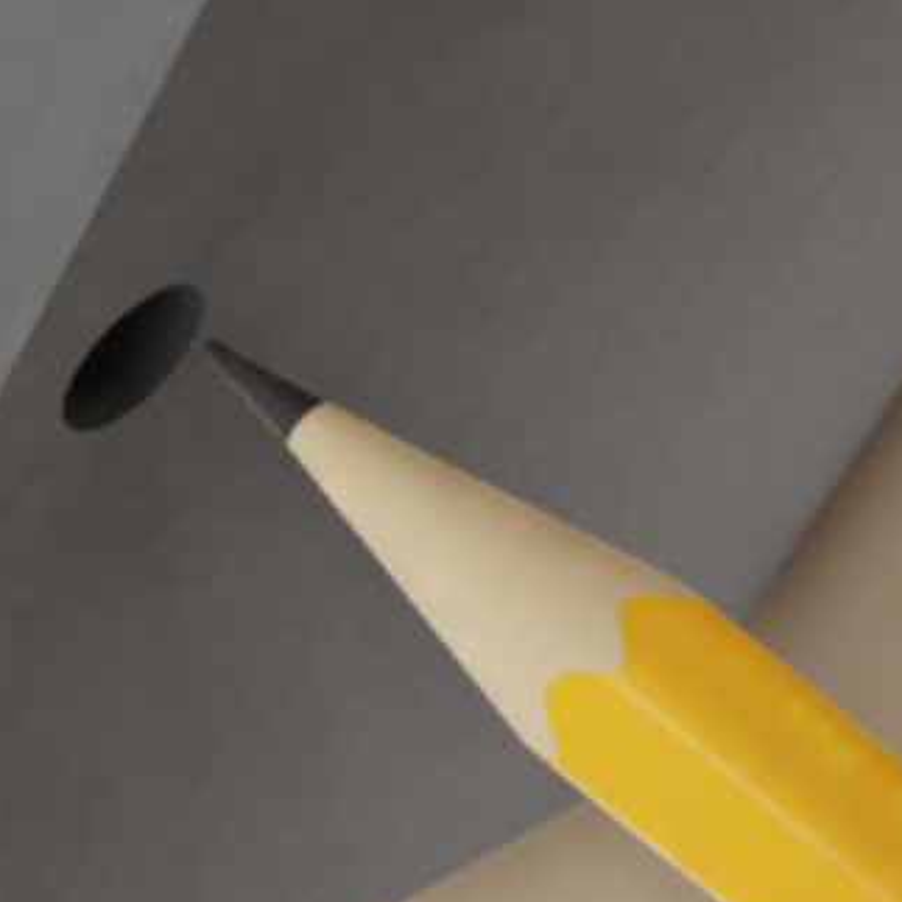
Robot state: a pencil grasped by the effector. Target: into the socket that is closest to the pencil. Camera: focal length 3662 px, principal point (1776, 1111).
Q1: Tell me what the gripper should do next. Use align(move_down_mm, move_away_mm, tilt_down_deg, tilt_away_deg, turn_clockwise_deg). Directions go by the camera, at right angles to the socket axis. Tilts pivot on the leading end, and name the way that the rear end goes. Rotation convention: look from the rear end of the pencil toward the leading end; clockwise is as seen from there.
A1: align(1.8, 3.9, 1, -1, 0)

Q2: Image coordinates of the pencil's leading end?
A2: (203, 340)

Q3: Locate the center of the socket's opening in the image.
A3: (134, 357)

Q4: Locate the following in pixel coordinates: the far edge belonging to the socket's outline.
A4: (163, 381)

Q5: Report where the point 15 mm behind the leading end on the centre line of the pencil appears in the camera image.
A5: (596, 658)

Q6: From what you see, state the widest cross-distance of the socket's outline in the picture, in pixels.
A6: 190

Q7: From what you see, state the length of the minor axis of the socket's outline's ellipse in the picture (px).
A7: 75

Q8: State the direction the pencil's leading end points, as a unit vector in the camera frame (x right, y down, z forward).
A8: [-0.77, -0.63, -0.09]

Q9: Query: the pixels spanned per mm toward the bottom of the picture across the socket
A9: 32.2

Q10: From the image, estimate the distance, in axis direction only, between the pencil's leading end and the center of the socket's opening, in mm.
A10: 2.6

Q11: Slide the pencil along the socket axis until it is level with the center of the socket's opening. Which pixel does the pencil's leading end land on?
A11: (135, 283)

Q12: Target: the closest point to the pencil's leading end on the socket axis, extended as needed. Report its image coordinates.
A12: (201, 412)
